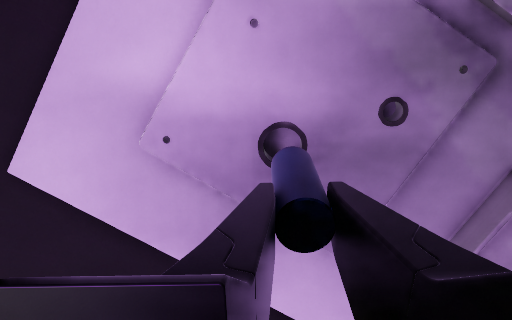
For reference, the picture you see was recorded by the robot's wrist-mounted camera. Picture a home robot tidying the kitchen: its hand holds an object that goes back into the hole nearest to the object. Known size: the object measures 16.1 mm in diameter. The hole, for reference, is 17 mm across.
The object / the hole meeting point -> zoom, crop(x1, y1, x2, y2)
crop(220, 70, 400, 250)
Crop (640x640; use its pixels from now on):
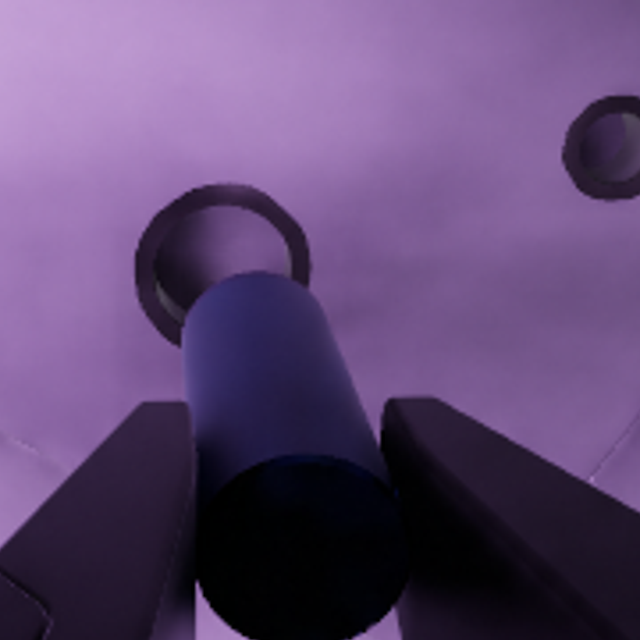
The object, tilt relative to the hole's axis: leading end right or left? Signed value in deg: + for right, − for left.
0.3
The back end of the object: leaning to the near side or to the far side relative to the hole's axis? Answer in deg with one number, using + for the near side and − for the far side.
0.9
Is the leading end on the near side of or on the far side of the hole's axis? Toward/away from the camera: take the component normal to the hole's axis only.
Far side
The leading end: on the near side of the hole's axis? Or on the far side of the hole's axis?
Far side
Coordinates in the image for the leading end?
(255, 341)
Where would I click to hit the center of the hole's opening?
(222, 273)
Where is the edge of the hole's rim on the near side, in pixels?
(207, 206)
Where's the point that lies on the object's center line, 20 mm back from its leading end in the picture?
(271, 409)
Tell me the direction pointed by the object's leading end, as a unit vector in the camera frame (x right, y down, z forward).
[0.02, -0.30, 0.95]
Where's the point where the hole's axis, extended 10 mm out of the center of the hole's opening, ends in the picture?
(227, 297)
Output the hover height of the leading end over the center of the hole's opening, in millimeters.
22
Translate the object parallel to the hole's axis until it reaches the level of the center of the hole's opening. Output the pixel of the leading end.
(241, 282)
